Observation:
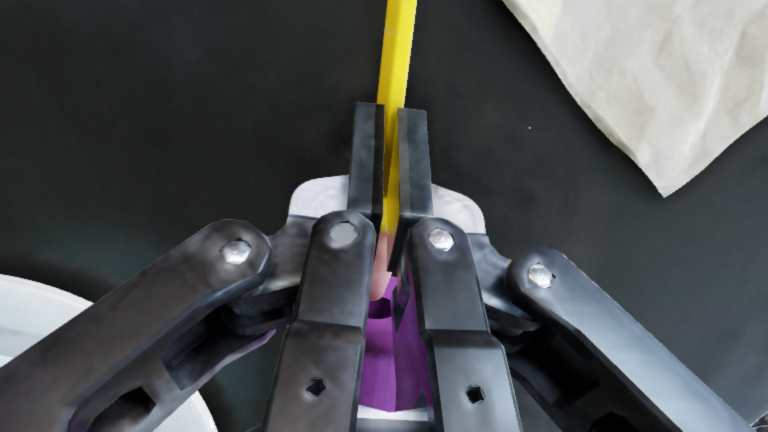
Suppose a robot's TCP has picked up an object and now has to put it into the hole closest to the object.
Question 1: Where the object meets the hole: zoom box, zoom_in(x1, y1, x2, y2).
zoom_in(320, 240, 420, 340)
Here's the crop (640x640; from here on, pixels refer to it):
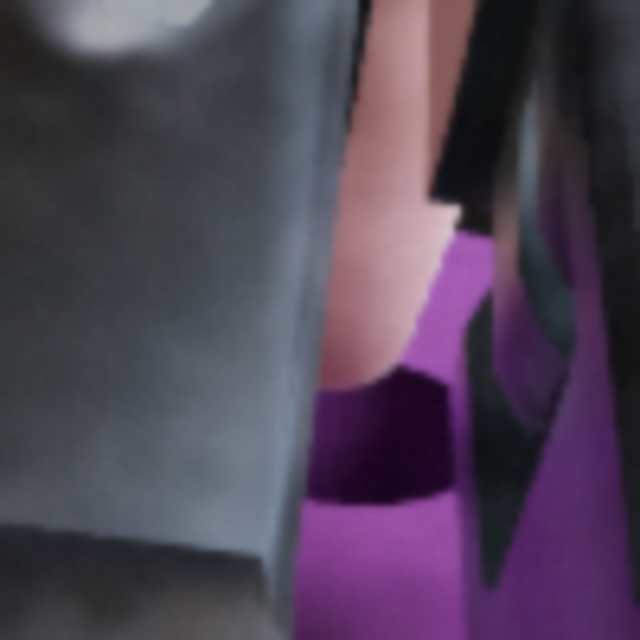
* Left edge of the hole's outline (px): [178, 406]
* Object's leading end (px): [308, 367]
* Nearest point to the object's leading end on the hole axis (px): [342, 372]
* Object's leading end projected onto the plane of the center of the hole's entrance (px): [302, 420]
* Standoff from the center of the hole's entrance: 3 mm
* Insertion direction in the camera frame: [-0.11, 0.95, 0.28]
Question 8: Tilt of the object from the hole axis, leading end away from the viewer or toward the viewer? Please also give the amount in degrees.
1° away
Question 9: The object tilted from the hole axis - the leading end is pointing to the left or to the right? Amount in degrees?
0°
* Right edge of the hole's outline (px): [494, 442]
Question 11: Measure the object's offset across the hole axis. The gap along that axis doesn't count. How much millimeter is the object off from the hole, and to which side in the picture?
2 mm to the left
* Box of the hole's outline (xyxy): [177, 351, 492, 506]
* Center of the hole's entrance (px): [336, 424]
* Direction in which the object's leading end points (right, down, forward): [-0.11, 0.95, 0.30]
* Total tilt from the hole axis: 1°
